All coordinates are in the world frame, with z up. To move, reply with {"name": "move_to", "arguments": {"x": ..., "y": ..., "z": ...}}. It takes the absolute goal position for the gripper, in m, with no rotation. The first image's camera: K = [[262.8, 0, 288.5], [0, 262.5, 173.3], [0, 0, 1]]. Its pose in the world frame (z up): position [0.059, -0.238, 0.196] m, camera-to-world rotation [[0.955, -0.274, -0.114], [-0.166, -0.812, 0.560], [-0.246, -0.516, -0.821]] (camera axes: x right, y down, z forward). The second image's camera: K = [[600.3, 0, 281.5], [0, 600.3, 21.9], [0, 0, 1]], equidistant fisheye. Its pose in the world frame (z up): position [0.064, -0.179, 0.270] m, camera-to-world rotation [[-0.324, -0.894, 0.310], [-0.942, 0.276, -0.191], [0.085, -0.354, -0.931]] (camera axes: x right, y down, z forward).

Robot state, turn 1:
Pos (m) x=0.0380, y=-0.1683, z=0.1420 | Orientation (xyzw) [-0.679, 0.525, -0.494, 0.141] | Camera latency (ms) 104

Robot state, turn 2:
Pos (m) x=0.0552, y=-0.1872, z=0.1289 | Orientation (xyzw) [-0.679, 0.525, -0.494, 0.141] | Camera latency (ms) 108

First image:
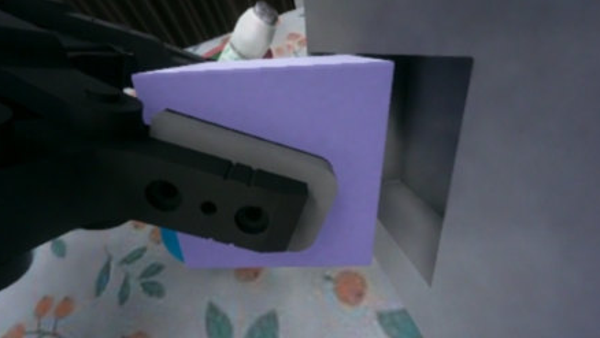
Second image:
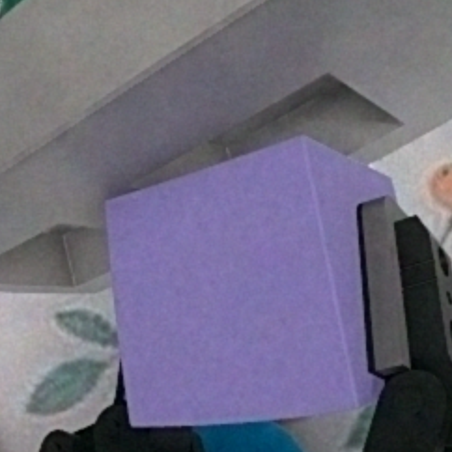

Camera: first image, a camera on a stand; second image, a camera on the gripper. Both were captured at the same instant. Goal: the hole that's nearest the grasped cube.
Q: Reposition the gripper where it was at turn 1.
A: {"name": "move_to", "arguments": {"x": 0.0380, "y": -0.1683, "z": 0.1420}}
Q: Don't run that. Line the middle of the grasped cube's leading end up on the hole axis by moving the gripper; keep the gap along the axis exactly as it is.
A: {"name": "move_to", "arguments": {"x": 0.0561, "y": -0.1944, "z": 0.1328}}
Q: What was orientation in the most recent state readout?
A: [-0.679, 0.525, -0.494, 0.141]
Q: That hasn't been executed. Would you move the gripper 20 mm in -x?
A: {"name": "move_to", "arguments": {"x": 0.0352, "y": -0.1872, "z": 0.1289}}
